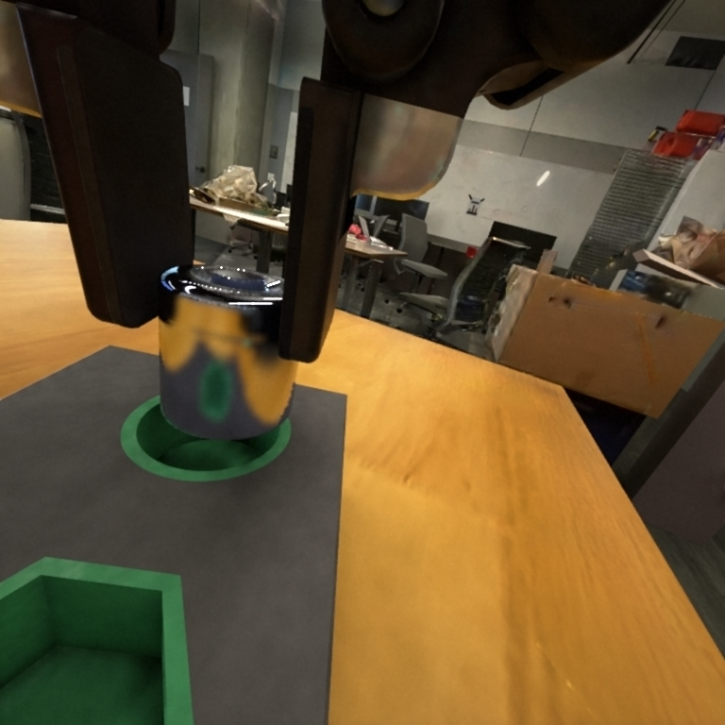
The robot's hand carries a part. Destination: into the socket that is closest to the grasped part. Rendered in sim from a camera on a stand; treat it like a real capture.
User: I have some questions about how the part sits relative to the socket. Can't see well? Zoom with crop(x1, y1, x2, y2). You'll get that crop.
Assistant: crop(0, 120, 390, 510)
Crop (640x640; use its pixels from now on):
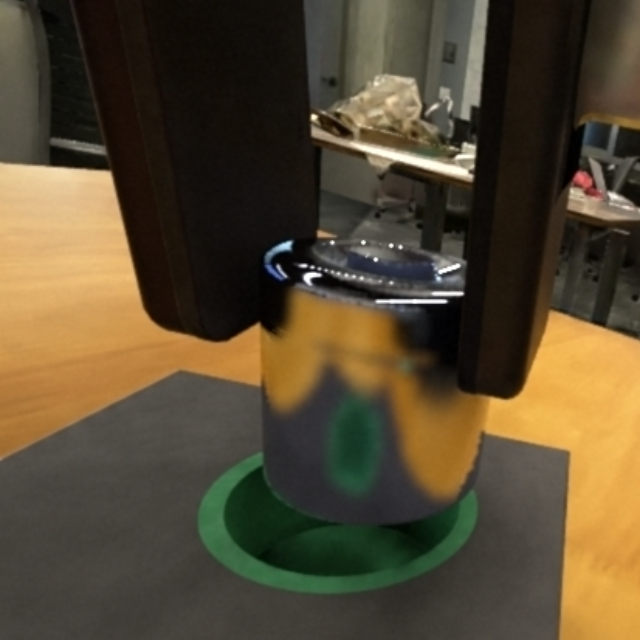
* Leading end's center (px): [378, 465]
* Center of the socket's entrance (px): [352, 499]
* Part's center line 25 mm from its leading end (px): [392, 288]
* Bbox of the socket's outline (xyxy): [223, 444, 459, 576]
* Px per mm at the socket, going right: 7.5
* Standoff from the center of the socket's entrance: 8 mm
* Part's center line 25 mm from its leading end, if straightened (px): [396, 289]
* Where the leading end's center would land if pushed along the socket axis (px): [374, 512]
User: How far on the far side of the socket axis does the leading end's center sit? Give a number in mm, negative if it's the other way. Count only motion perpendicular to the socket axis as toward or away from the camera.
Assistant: -3
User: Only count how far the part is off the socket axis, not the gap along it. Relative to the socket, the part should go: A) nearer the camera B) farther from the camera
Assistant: B
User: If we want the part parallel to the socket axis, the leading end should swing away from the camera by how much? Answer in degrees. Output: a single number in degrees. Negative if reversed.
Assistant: 1
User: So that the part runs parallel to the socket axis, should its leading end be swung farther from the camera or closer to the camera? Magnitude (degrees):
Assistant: Farther, 1°
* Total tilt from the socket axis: 1°
